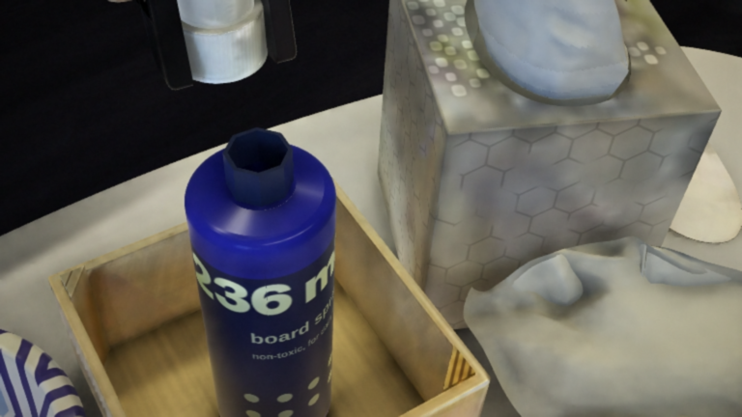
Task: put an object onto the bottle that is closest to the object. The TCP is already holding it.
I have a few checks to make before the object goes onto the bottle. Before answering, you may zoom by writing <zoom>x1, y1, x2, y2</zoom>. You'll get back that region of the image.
<zoom>120, 0, 390, 270</zoom>
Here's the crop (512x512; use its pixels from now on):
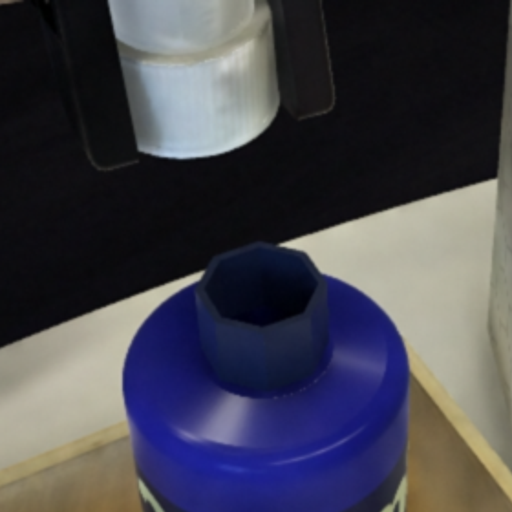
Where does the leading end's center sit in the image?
(191, 101)
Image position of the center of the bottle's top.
(261, 285)
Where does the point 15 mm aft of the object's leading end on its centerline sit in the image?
(180, 21)
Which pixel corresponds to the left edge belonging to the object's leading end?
(100, 108)
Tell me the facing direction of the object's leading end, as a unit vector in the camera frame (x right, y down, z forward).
[-0.02, 0.67, 0.74]
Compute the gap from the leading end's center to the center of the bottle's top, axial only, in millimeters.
33.4 mm
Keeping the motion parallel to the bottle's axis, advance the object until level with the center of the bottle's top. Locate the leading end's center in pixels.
(206, 257)
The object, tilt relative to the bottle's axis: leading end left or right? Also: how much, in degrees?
Right, 1 degree
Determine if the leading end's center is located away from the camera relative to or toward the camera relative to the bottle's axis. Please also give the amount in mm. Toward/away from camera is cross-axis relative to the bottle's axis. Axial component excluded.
Away, 7.9 mm
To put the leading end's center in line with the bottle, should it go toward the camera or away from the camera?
Toward
